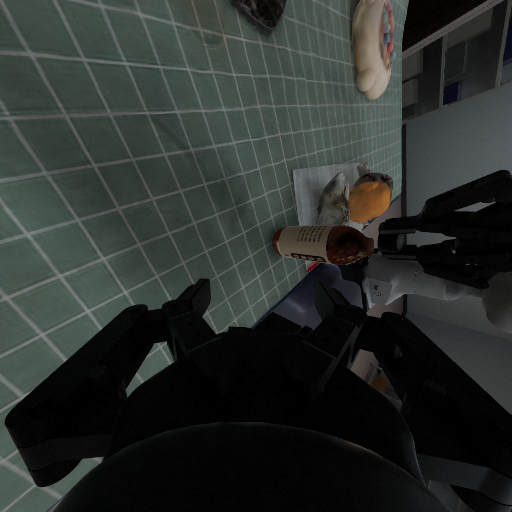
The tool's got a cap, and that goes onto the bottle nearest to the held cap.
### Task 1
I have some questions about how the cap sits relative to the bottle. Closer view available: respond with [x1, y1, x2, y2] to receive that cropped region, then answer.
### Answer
[340, 210, 440, 310]
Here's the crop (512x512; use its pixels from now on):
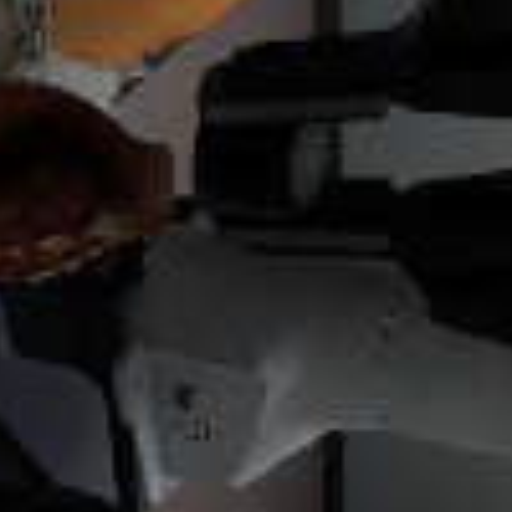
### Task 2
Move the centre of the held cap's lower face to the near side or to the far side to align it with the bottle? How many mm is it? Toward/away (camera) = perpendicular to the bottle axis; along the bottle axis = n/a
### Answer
Unclear from this view: probably between 18.0 mm to the near side and 1.0 mm to the near side. I'd look again from closer, or from another side.
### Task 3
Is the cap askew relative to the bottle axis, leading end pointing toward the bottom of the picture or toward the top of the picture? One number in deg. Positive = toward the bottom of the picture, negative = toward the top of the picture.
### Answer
-0.9
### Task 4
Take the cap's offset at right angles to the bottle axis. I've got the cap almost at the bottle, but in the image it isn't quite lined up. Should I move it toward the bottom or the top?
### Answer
bottom
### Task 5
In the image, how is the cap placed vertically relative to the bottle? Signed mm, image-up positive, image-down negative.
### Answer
+10.9 mm
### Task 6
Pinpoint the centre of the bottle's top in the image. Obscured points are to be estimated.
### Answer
(157, 189)
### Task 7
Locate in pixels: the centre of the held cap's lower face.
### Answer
(215, 153)
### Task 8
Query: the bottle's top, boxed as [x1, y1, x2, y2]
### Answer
[139, 142, 175, 236]
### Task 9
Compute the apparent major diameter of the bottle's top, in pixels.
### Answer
95 px
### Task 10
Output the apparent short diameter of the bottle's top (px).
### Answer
35 px
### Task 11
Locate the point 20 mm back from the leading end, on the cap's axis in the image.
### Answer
(304, 157)
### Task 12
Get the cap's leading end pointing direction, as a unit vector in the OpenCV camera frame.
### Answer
[-0.60, -0.12, 0.79]
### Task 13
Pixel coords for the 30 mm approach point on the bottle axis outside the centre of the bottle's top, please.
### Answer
(290, 198)
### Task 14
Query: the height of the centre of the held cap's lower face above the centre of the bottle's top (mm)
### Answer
9.7 mm
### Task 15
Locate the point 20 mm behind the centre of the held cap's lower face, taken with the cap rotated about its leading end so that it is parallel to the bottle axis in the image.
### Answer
(305, 156)
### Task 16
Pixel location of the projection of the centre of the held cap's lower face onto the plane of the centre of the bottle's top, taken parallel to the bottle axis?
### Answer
(175, 151)
